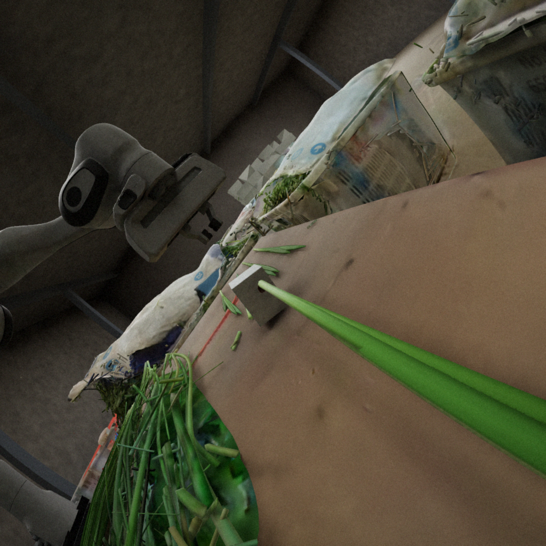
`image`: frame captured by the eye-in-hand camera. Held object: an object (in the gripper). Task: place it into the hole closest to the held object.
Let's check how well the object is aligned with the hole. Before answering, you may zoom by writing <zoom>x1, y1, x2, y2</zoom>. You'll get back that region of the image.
<zoom>210, 230, 310, 330</zoom>
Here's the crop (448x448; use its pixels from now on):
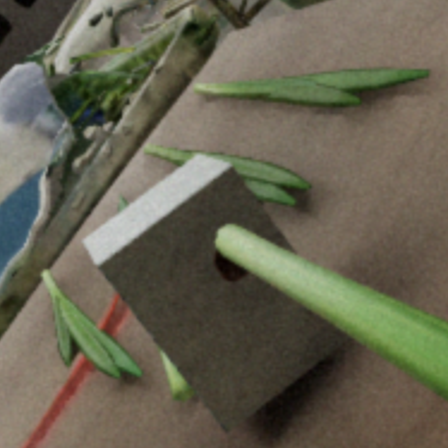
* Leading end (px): [227, 239]
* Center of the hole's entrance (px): [234, 258]
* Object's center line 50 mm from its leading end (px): [325, 294]
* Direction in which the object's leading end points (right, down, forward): [-0.24, -0.08, 0.97]
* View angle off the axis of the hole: 13°
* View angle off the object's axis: 13°
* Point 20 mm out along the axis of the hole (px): [261, 276]
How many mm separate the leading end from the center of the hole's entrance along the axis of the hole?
Can't tell exactly when looking along the axis: roughly 1 to 21 mm. A look from the side would help.
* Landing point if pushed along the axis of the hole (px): [212, 229]
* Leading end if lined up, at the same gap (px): [251, 269]
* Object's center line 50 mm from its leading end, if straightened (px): [316, 294]
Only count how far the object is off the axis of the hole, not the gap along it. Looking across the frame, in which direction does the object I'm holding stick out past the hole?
To the left.
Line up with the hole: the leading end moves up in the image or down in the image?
Down
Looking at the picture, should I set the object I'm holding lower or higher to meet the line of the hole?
lower
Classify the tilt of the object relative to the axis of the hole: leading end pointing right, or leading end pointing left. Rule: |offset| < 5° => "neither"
neither
